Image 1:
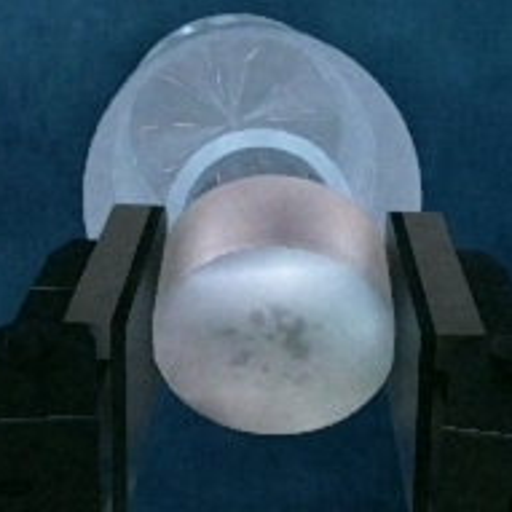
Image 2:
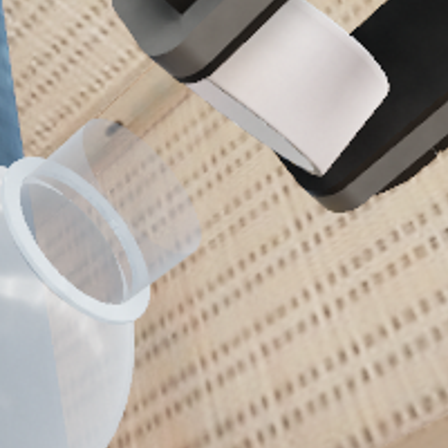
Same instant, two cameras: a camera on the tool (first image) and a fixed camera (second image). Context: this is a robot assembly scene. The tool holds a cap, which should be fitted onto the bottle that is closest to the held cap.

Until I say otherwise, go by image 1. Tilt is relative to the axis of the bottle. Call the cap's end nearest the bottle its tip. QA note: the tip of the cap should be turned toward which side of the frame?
Left
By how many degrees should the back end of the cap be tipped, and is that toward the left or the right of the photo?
4°, toward the right.
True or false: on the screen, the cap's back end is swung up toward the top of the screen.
False
